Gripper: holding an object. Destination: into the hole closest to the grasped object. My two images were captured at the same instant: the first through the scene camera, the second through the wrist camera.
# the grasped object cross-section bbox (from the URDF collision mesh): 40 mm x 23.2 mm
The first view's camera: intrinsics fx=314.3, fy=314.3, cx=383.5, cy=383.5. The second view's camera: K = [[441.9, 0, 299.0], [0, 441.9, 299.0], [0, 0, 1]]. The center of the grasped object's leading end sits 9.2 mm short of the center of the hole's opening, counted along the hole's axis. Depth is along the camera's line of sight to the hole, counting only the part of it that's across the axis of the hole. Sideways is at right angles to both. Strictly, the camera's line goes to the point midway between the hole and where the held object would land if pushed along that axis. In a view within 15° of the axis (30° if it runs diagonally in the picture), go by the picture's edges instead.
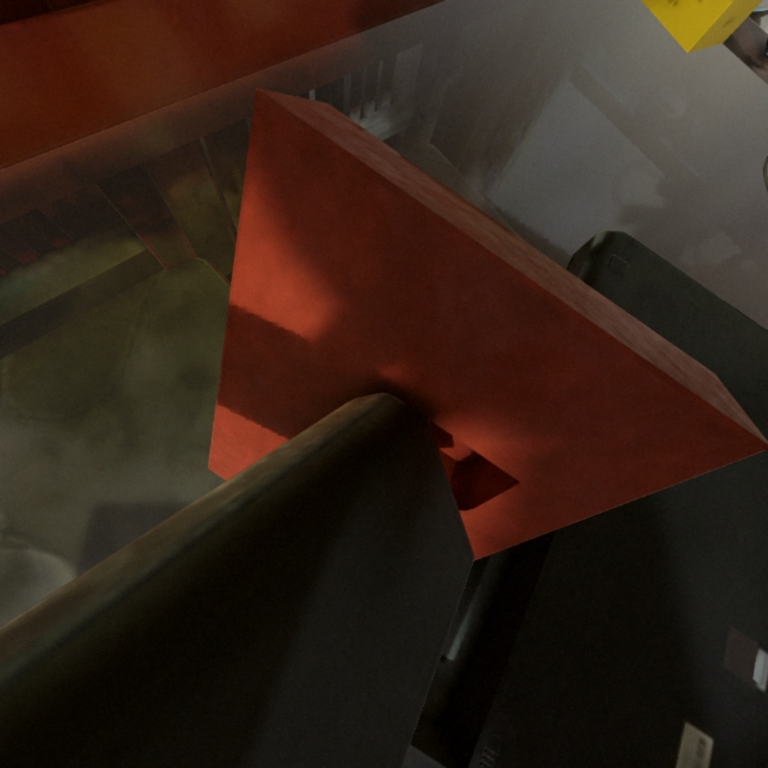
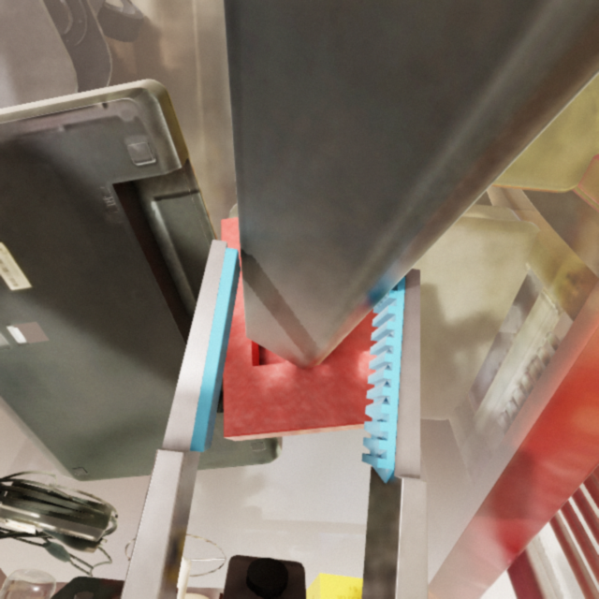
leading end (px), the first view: (401, 476)
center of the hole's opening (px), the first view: (418, 455)
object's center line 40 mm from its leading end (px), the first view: (251, 663)
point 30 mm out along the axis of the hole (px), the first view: (370, 578)
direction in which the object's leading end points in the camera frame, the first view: [0.50, -0.34, 0.80]
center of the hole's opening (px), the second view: (288, 340)
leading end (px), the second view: (290, 337)
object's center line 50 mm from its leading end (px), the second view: (300, 312)
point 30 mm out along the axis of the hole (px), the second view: (278, 322)
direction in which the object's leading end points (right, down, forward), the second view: [-0.10, 0.29, 0.95]
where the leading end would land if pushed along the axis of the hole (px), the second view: (293, 342)
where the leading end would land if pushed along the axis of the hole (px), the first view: (413, 447)
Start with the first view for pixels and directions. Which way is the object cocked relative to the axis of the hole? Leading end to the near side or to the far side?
far side
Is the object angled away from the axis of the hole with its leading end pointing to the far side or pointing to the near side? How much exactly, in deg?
far side, 10°
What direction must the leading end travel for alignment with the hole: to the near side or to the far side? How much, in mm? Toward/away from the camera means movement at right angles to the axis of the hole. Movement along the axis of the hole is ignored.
far side, 2.1 mm
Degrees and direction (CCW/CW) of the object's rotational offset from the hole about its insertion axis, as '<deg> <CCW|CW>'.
34 CW
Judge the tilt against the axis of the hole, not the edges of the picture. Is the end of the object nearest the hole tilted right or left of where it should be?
right
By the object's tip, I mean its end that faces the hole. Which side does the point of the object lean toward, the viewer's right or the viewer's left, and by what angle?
The viewer's right, 11°
